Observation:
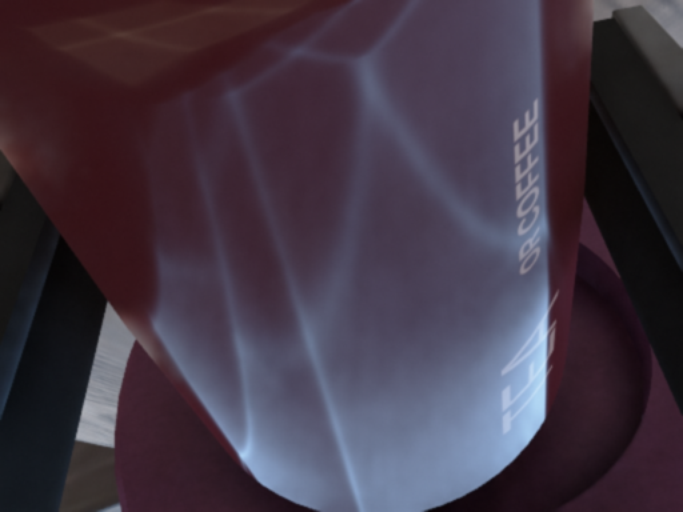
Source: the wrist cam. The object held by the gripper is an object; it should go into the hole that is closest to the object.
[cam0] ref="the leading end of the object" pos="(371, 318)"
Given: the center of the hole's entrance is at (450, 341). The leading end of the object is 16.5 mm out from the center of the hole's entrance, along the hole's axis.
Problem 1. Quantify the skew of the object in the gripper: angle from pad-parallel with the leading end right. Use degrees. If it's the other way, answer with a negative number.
0
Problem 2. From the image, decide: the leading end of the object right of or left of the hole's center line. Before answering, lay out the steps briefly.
Leading end at (371, 318), hole at (450, 341)
Gap along the axis ≈ 16.5 mm
Pushed straight in, it lands at (382, 357)
Its miss has a component of 70.4 px left
Scale that way ≈ 4.18 px/mm
Offset = 70.4 / 4.18 = 16.8 mm
=> Left
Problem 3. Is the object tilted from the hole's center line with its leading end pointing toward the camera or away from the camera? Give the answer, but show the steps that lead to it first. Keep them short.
If it were straight, the object would be seen about 36° from end-on
It's seen about 24° from end-on
Its back end leans 36 - 24 = 12° toward the camera, so its leading end points away from the camera
=> Away
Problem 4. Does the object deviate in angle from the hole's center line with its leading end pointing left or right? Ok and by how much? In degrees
1° left
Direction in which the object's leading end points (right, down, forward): [0.15, 0.47, 0.87]
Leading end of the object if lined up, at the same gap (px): (445, 300)
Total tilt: 12°
